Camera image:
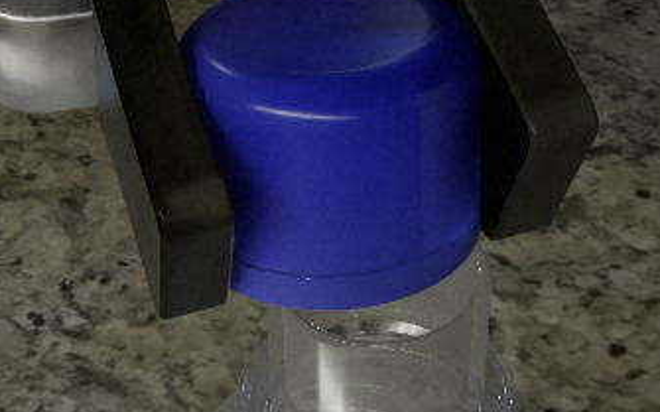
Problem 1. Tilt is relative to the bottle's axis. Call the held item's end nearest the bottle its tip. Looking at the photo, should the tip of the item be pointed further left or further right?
It should be pointed further left.
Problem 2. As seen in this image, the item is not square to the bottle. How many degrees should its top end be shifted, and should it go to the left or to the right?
2 degrees, to the right
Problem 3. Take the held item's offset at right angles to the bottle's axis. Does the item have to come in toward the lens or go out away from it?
out
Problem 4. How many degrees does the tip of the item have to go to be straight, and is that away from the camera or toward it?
5°, away from the camera
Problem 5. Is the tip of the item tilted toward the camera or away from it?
toward
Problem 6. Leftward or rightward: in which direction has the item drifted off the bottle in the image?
Leftward
